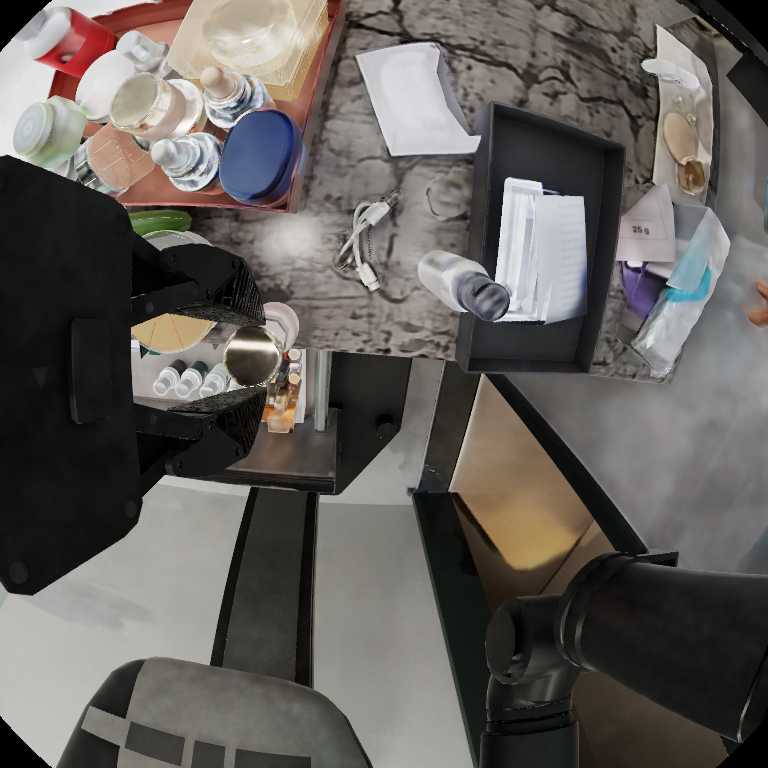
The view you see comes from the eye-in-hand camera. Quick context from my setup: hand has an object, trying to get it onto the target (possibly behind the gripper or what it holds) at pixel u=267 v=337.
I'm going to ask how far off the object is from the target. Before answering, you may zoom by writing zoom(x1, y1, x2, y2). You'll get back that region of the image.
zoom(180, 290, 300, 410)
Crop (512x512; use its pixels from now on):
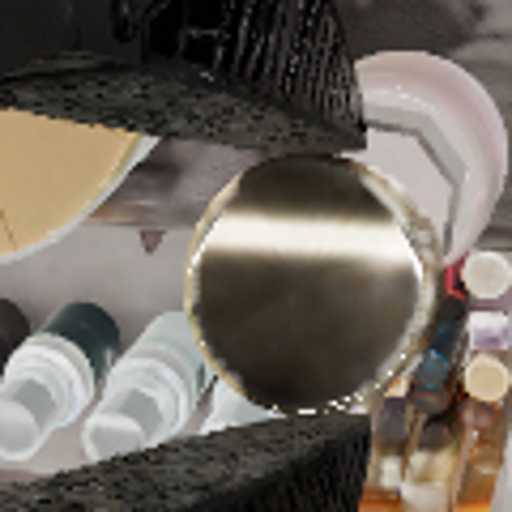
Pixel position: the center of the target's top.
(372, 204)
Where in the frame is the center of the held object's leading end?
(326, 283)
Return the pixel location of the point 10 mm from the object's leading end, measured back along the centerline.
(307, 284)
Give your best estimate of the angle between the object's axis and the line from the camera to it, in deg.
14
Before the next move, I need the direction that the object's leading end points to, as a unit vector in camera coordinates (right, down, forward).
[-0.12, -0.09, 0.99]
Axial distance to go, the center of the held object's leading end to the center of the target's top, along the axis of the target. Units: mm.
30.1 mm
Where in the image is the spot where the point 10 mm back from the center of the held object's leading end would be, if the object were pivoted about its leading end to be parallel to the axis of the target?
(308, 312)
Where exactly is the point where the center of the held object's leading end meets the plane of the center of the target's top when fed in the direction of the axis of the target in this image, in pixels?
(371, 210)
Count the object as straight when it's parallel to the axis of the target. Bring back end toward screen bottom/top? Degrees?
Toward screen bottom, 21°
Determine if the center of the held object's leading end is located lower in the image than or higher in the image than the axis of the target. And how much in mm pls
1.0 mm lower
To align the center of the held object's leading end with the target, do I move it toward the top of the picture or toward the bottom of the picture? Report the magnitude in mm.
1.0 mm up
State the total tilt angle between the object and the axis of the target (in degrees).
21
